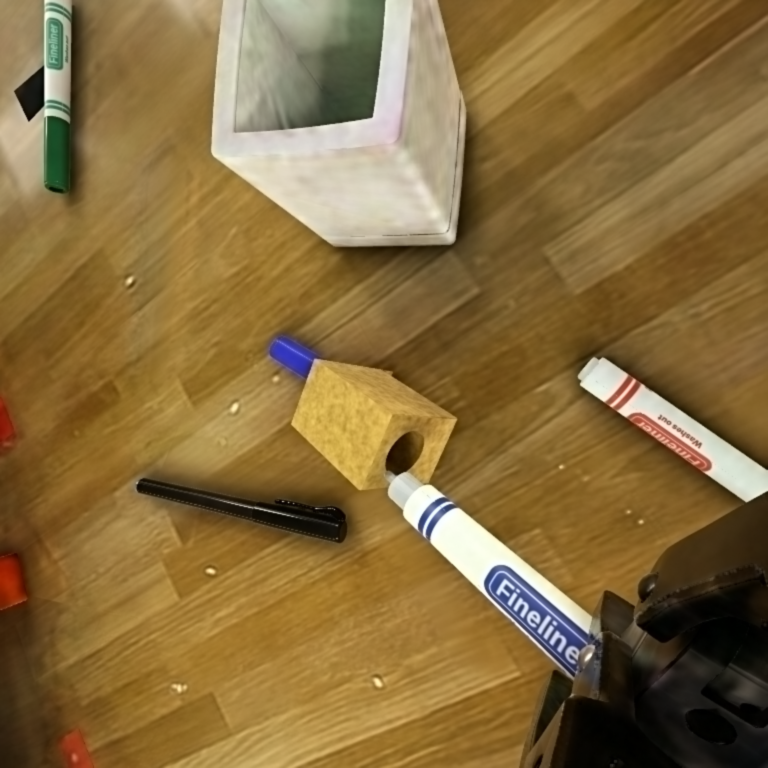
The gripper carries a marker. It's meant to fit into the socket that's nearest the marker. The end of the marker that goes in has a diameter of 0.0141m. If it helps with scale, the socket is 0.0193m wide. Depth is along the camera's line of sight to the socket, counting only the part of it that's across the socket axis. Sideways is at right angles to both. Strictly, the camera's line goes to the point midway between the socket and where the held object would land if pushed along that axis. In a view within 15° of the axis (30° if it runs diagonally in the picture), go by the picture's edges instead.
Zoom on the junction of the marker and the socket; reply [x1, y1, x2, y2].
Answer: [270, 360, 480, 570]
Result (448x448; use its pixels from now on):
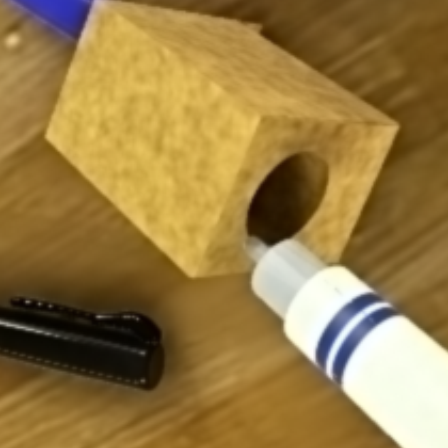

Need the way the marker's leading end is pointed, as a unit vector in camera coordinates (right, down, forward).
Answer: [-0.62, -0.42, 0.66]

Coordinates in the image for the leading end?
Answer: [247, 240]

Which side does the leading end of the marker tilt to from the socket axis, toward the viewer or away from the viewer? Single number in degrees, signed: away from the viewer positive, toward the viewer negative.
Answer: 1

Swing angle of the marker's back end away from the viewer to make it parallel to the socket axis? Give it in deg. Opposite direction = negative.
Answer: 1

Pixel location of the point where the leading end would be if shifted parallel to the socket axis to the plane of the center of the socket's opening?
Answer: [241, 235]

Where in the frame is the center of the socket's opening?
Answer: [288, 199]

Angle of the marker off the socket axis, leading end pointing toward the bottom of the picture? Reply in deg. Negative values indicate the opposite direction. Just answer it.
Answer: -1

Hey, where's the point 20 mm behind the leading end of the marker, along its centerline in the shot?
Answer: [327, 311]

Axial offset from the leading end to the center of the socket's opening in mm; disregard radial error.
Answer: 1.5 mm

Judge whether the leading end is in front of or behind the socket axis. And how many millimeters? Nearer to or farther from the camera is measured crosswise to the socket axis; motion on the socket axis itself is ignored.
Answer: 4.3 mm in front

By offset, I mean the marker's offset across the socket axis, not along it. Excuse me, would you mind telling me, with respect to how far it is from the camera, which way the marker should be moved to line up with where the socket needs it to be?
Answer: Farther from the camera

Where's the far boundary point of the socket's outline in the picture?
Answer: [310, 218]
